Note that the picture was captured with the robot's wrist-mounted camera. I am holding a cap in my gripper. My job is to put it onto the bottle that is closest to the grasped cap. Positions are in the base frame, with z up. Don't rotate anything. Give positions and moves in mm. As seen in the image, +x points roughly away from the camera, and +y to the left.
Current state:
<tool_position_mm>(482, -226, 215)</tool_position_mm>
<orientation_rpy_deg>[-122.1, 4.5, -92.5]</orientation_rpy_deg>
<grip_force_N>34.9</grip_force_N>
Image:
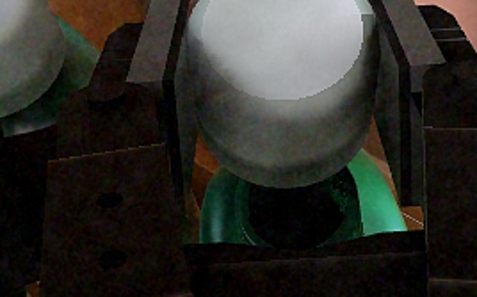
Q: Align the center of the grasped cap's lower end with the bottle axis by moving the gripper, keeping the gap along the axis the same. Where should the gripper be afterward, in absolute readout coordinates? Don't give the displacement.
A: (470, -226, 215)
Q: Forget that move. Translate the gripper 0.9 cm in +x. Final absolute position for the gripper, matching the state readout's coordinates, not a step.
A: (491, -226, 215)
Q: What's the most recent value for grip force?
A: 34.9 N
